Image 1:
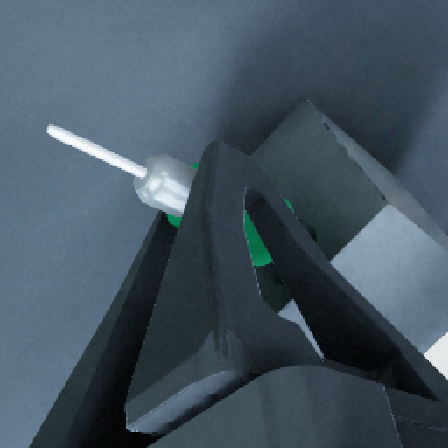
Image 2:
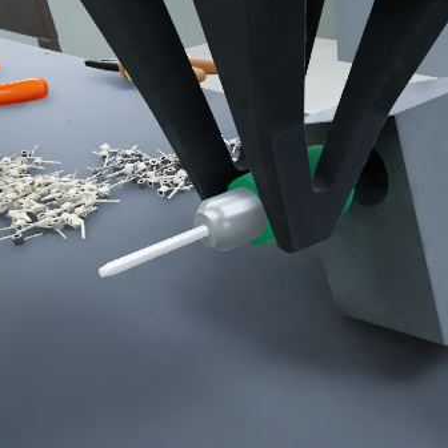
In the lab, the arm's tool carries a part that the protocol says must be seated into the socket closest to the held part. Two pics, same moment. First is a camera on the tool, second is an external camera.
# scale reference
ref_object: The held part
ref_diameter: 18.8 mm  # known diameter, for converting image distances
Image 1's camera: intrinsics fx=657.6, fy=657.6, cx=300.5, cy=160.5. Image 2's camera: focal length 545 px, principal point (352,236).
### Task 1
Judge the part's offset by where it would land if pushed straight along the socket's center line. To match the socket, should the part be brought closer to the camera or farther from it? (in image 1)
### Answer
Farther

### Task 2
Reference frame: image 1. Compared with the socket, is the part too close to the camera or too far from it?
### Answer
Too close

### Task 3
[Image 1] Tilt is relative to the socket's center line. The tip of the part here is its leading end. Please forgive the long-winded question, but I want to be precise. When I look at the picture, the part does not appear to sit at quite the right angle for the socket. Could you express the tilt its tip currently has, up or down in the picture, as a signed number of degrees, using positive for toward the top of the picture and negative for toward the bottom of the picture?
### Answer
+7°

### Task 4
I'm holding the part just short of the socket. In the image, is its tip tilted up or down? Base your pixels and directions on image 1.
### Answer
Up

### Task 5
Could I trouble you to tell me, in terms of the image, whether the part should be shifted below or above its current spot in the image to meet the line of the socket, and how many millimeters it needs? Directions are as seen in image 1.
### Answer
Below, 2 mm

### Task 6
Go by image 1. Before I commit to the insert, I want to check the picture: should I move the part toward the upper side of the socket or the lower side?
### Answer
Move it toward the lower side in the picture.
